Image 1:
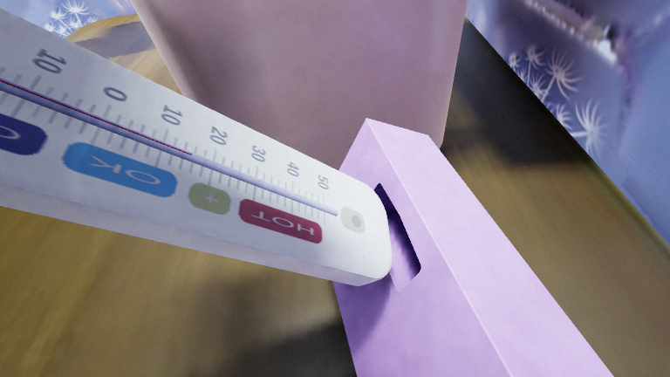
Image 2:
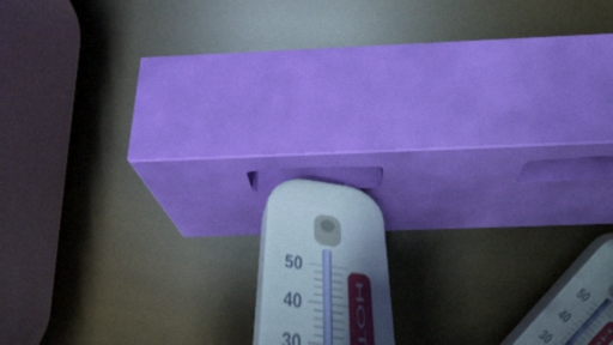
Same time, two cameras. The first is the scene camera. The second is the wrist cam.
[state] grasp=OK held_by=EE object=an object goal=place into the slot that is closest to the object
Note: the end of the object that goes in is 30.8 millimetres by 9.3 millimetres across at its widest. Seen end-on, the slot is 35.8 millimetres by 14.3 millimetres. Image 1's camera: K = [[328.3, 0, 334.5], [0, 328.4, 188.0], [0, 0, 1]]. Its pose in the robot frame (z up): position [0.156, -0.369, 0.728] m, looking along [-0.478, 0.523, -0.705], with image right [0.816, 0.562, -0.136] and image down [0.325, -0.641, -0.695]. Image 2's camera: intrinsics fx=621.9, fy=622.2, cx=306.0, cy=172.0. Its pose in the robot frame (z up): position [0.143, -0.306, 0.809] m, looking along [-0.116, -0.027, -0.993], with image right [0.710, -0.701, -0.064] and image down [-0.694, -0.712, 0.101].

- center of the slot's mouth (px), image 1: (389, 231)
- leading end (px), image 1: (380, 239)
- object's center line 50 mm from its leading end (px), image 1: (231, 185)
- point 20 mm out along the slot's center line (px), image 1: (332, 225)
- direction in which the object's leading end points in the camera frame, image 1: [0.75, 0.33, 0.57]
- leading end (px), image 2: (322, 191)
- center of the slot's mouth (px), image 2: (315, 178)
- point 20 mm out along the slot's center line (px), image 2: (316, 249)
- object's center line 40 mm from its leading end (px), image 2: (324, 327)
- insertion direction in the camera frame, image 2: [-0.01, -0.90, 0.44]
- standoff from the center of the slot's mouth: 2.9 mm
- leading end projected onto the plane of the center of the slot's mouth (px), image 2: (322, 181)
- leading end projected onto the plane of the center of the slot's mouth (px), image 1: (388, 239)

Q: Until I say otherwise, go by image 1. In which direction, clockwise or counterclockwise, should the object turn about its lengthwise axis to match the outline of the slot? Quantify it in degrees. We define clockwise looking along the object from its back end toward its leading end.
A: counterclockwise, 17°

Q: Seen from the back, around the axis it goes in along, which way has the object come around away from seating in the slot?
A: Clockwise

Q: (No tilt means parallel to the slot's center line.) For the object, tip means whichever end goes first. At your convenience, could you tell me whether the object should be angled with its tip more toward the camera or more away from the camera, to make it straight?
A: Toward

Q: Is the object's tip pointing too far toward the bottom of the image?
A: Yes

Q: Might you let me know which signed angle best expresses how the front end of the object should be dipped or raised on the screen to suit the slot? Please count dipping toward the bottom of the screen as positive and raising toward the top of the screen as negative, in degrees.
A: -10°
